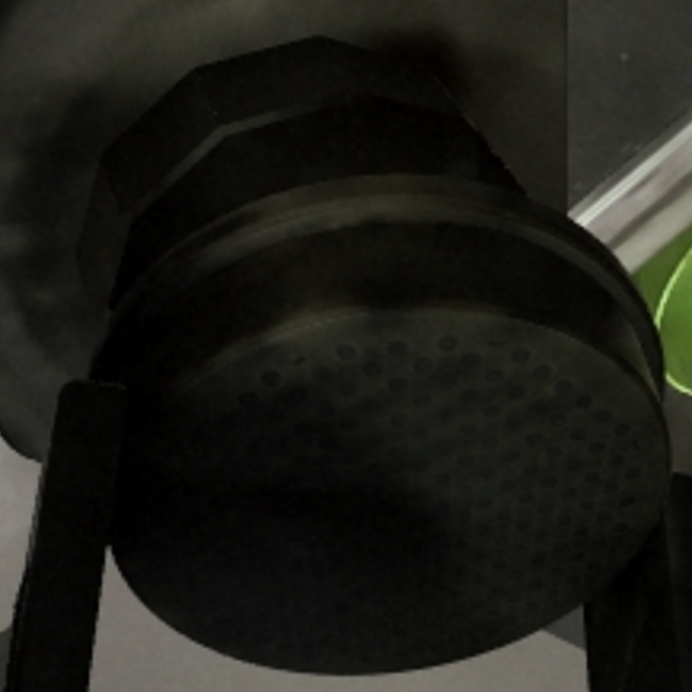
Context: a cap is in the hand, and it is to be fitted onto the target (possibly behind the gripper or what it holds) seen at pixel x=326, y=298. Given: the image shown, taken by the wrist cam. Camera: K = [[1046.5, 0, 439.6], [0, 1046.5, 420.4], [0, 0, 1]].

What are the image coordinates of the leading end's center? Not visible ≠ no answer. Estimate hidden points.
(380, 419)

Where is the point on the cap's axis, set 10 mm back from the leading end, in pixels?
(389, 475)

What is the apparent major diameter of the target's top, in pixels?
450

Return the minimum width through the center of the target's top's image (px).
340

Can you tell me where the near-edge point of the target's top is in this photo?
(239, 116)

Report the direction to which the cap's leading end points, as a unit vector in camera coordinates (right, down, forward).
[-0.16, -0.70, 0.70]

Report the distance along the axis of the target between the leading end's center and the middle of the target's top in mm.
21.2 mm

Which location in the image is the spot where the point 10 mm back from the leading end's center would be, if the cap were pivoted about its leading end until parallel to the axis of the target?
(406, 474)

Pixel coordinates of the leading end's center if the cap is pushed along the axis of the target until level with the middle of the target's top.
(332, 317)

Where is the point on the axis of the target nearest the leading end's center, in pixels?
(374, 400)

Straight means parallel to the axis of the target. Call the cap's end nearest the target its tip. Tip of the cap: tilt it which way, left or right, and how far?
11° to the left

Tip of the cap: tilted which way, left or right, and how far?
11° to the right

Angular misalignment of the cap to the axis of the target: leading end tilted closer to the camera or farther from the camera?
farther

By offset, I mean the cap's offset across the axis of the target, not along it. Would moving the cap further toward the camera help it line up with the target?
Yes

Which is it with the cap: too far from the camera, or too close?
Too far from the camera, 3.8 mm.
